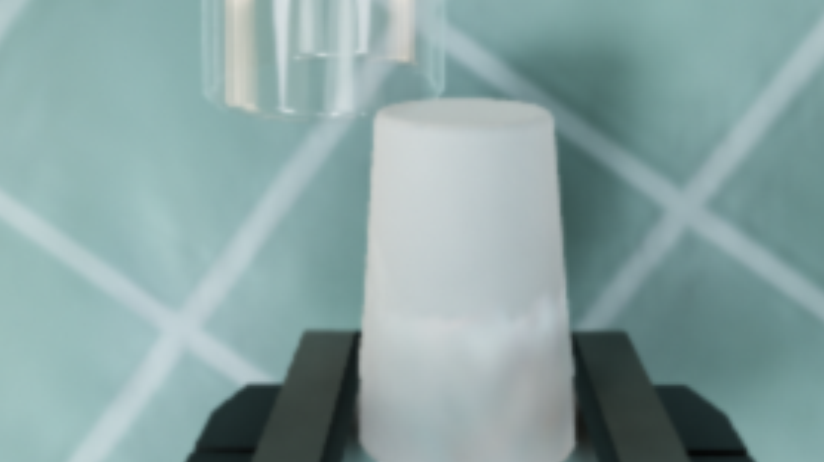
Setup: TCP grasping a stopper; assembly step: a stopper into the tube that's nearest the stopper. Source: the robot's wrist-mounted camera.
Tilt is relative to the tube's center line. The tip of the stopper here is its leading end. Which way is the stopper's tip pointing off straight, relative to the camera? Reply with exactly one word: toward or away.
away

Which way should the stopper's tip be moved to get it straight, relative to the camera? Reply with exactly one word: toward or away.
toward

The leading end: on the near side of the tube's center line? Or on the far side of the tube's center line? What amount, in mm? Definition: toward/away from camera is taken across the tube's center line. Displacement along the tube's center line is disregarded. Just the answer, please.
4.7 mm to the far side

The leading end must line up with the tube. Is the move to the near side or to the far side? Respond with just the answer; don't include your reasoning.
near side

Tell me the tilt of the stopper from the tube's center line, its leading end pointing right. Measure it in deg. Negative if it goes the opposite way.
-1

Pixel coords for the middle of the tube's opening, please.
(325, 87)

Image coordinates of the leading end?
(463, 109)

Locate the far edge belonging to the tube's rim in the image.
(333, 61)

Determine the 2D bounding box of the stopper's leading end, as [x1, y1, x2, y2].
[374, 96, 553, 124]

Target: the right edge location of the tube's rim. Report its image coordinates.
(434, 87)

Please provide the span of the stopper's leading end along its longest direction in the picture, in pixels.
179

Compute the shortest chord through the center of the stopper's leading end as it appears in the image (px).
28

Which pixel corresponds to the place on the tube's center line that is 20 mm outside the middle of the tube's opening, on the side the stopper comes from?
(326, 312)

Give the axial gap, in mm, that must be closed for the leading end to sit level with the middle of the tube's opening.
3.3 mm

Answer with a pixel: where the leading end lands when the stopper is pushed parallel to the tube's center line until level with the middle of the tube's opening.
(464, 73)

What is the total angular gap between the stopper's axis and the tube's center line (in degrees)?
8
